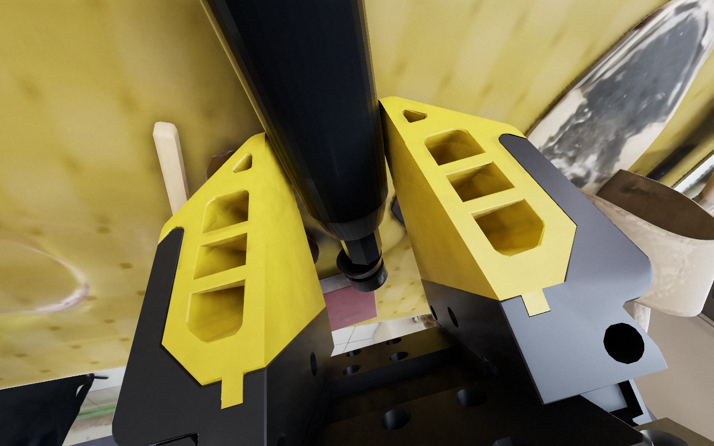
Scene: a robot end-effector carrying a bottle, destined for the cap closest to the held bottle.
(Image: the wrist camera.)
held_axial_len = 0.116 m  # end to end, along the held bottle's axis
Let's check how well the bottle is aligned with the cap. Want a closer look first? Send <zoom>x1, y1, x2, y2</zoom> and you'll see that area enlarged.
<zoom>280, 150, 480, 350</zoom>
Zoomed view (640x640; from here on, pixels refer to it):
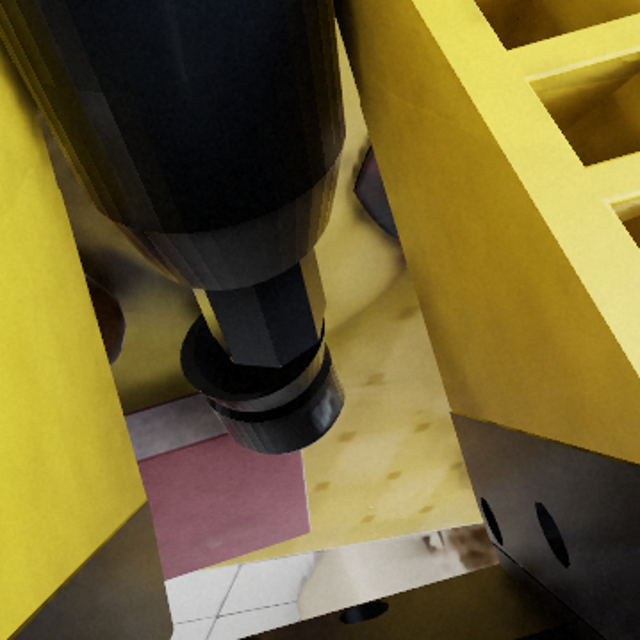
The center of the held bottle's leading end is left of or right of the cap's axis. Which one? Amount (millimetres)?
4.0 mm right
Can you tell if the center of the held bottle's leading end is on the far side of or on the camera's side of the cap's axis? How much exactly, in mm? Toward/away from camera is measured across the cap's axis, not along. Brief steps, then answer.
Leading end at (269, 319), cap at (252, 339)
Gap along the axis ≈ 10.1 mm
Pushed straight in, it lands at (283, 353)
Its miss has a component of 25.1 px towards the camera
Scale that way ≈ 4.77 px/mm
Offset = 25.1 / 4.77 = 5.3 mm
So: 5.3 mm to the camera's side
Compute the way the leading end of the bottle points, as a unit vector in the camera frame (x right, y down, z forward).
[0.20, 0.67, 0.72]
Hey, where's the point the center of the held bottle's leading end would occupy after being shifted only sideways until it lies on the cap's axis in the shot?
(236, 306)
